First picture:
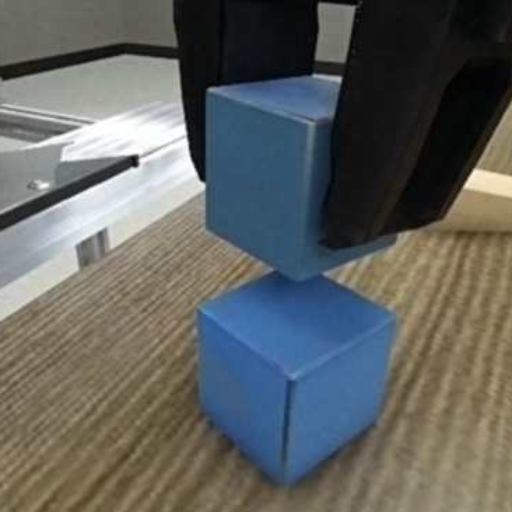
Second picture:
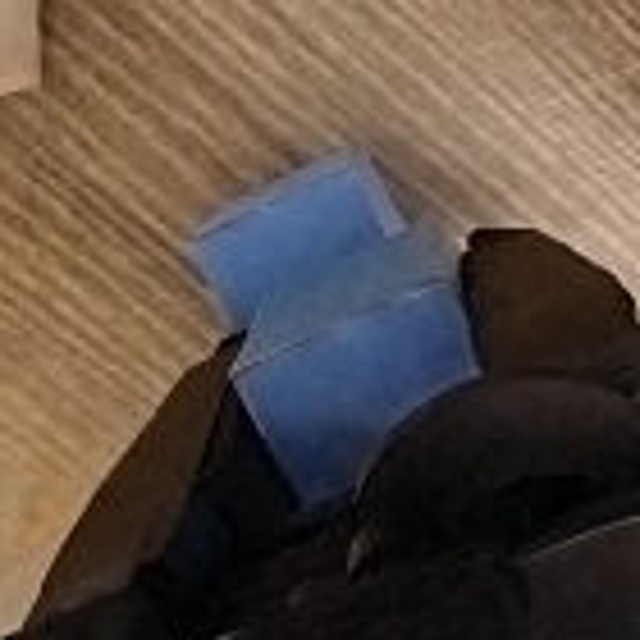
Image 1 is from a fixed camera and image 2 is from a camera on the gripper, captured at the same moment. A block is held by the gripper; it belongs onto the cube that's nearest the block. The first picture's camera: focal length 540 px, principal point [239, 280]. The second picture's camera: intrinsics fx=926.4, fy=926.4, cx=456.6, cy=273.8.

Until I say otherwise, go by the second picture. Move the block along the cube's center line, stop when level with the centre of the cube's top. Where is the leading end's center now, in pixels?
[395, 317]

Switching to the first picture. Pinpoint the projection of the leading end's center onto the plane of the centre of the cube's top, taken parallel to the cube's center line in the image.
[296, 274]

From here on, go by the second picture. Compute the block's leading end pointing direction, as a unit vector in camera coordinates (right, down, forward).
[-0.04, -0.31, 0.95]

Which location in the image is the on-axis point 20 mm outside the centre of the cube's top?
[296, 330]

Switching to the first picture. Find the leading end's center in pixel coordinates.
[299, 236]

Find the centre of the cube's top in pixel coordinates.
[294, 308]

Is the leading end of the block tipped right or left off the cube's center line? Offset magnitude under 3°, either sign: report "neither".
neither

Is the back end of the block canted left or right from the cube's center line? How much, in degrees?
1.3° right

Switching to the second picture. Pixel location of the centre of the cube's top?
[312, 288]

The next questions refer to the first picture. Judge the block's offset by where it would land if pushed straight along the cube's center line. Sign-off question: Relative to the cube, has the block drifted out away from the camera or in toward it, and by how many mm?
Out away from the camera, 14.0 mm

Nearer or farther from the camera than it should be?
farther

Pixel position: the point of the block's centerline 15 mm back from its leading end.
[306, 169]

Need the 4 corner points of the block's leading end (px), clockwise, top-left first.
[203, 229], [298, 200], [397, 244], [300, 286]

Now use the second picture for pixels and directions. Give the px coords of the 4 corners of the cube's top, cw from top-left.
[182, 243], [351, 161], [438, 331], [276, 405]

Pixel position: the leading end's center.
[393, 337]

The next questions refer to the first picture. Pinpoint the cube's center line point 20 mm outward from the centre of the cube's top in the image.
[301, 217]

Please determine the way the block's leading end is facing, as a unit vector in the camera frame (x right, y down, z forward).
[-0.04, 0.86, 0.50]

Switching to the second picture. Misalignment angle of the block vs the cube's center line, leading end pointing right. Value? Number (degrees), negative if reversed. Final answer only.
-0.8
